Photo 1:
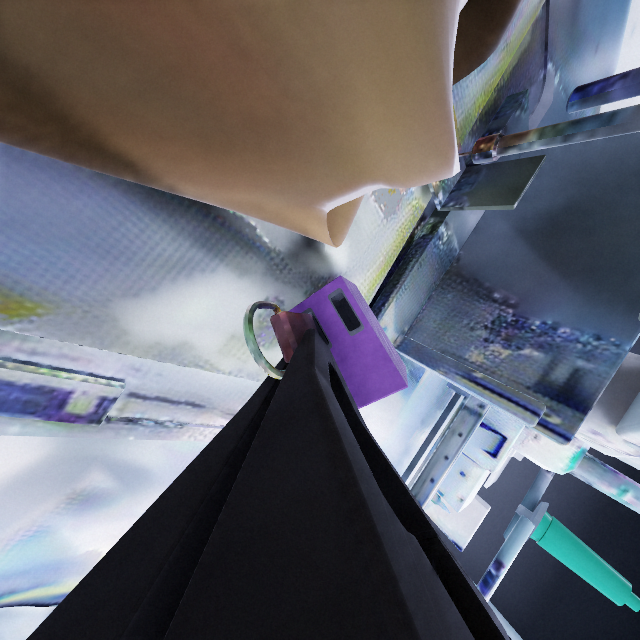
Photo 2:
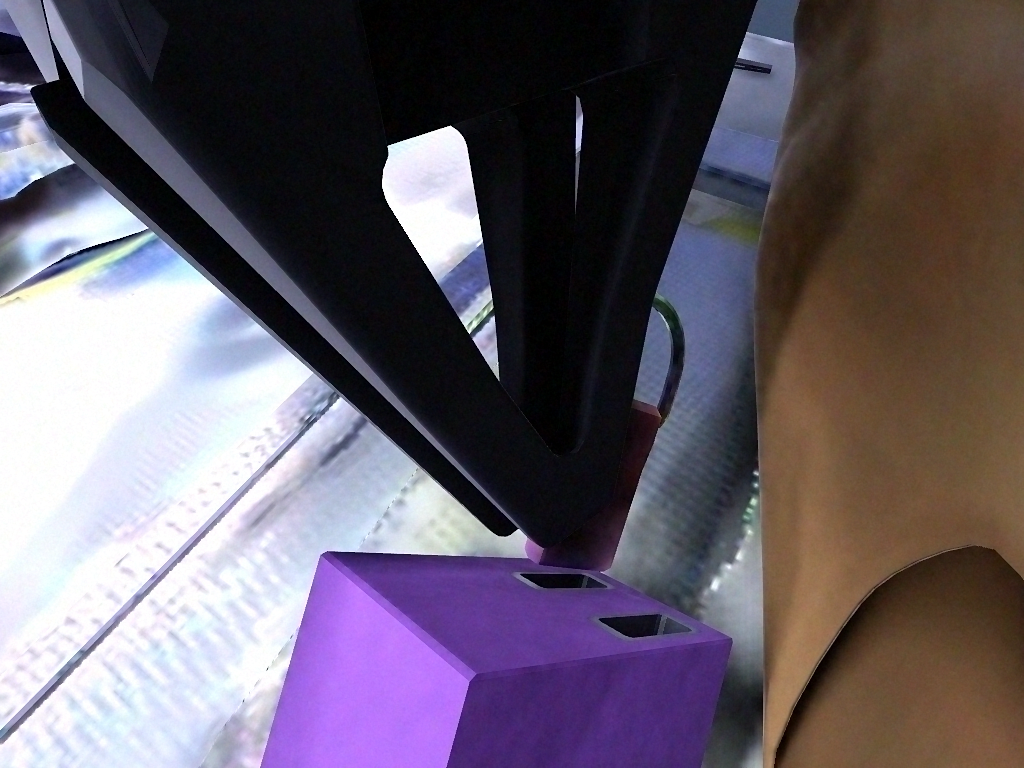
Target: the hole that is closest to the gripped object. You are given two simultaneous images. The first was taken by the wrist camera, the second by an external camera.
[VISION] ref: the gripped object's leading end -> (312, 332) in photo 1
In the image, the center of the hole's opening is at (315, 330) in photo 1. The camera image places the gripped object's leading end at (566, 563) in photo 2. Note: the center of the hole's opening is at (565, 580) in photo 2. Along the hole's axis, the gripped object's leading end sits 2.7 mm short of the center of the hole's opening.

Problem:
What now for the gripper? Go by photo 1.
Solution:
Swing the gripped object's back end 3.5 deg away from the viewer, pivoting on its leading end. Roll it 8.4 deg anticlockwise, as seen from its back end. Then slide it straight in.
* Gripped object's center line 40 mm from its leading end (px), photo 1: (263, 340)
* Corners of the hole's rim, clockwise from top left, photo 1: (301, 317), (311, 311), (329, 343), (319, 350)
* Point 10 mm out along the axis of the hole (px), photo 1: (306, 332)
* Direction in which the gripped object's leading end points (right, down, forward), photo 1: [0.29, 0.00, 0.96]
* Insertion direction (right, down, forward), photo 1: [0.34, -0.03, 0.94]
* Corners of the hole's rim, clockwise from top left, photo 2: (517, 573), (584, 574), (610, 587), (543, 588)
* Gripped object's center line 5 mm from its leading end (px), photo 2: (576, 534)
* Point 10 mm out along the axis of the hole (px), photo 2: (581, 521)
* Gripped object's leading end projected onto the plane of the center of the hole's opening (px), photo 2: (562, 579)
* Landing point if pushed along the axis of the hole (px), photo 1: (315, 331)
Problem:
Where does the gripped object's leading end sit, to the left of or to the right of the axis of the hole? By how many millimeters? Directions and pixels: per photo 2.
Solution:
Left, 0.5 mm
